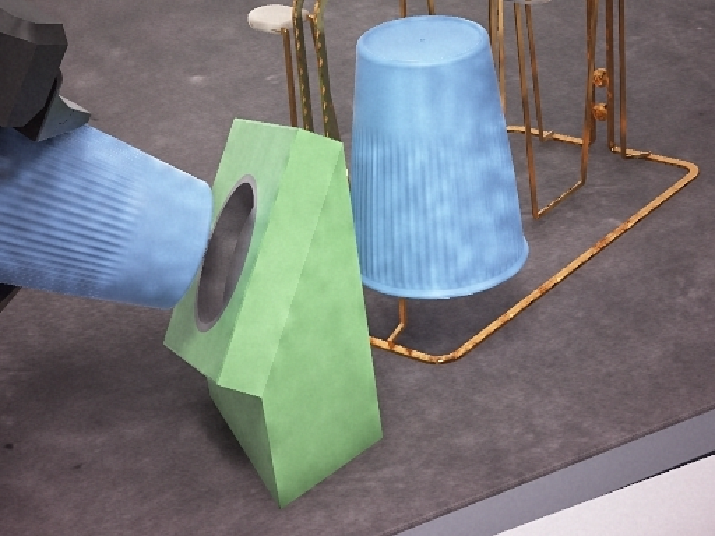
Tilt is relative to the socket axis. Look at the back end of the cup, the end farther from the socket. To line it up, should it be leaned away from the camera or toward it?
Away

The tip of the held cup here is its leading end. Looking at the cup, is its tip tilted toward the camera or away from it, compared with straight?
away

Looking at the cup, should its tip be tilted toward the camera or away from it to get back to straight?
toward

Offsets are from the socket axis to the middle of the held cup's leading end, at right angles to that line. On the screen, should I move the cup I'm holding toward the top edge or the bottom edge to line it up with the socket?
top
